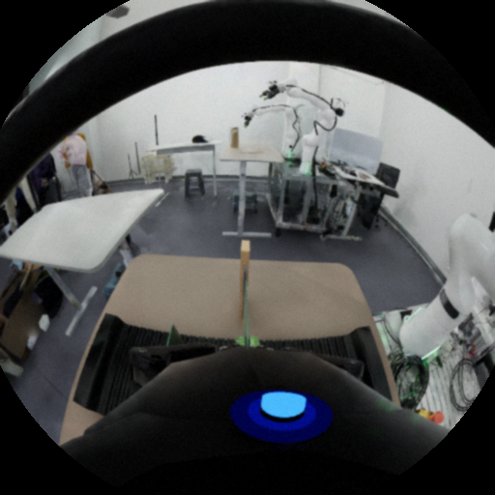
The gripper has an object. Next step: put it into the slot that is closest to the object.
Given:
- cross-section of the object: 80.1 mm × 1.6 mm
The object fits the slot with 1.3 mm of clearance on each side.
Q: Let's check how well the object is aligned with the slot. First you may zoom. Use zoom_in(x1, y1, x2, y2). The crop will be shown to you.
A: zoom_in(170, 220, 280, 330)
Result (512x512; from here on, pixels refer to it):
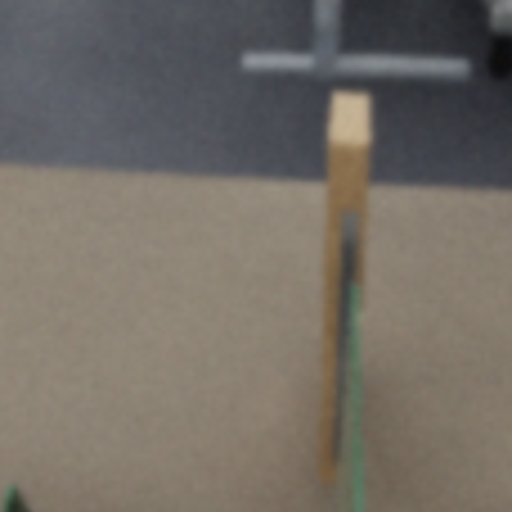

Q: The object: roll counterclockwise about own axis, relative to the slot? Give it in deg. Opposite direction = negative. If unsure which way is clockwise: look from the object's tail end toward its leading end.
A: -2

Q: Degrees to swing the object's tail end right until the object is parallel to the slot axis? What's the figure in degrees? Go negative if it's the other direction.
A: -1

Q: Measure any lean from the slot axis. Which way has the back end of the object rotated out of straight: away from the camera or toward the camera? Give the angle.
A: Toward the camera, 4°

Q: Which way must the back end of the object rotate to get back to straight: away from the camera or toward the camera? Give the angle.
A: Away from the camera, 4°

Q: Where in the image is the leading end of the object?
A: (345, 400)

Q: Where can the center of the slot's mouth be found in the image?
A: (344, 351)

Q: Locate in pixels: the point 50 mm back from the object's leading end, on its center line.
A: (345, 507)

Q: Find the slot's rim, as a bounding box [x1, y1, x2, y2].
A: [335, 240, 356, 445]

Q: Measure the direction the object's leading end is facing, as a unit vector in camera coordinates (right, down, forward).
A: [-0.01, -0.29, 0.96]
